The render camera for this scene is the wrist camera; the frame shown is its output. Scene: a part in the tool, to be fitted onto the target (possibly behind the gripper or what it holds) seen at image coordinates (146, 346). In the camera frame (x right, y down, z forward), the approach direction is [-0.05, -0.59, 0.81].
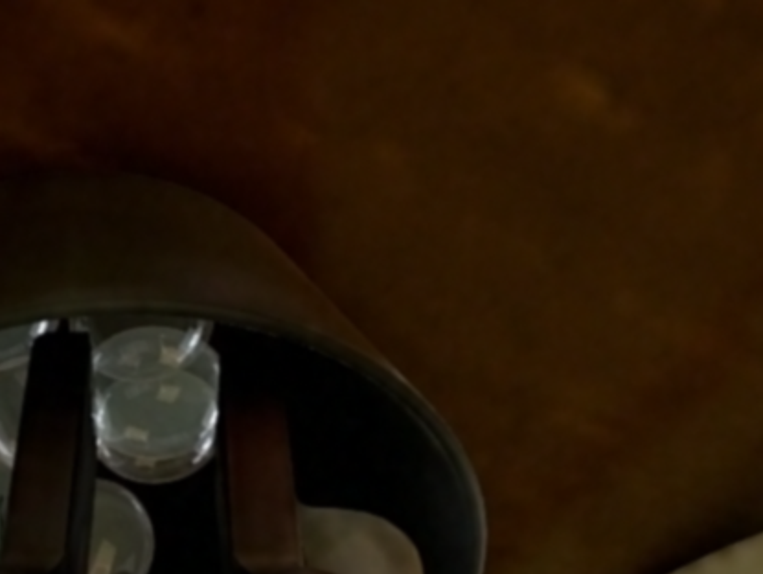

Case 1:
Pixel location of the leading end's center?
(154, 376)

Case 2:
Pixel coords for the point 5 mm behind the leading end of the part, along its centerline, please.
(154, 402)

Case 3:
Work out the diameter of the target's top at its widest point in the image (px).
89

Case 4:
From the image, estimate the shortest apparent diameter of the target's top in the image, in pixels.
68

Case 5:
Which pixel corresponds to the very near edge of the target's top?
(140, 312)

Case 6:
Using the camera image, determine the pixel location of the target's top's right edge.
(190, 339)

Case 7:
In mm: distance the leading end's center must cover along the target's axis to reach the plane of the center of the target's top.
5.3 mm

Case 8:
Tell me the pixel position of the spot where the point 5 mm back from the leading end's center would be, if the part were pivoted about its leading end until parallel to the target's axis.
(159, 402)

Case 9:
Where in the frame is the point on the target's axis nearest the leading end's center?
(151, 373)

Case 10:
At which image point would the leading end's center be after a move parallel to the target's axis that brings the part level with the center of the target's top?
(150, 349)

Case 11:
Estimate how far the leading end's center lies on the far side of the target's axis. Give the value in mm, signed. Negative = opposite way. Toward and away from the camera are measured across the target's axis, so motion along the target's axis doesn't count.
0.5

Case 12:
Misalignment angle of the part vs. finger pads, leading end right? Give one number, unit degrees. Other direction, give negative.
0

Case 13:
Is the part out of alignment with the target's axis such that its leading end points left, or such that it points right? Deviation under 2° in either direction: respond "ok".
right

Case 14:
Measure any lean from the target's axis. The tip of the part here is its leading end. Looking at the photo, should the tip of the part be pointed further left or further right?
It should be pointed further left.

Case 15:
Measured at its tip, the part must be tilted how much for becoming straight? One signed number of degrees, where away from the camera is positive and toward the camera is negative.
-2°
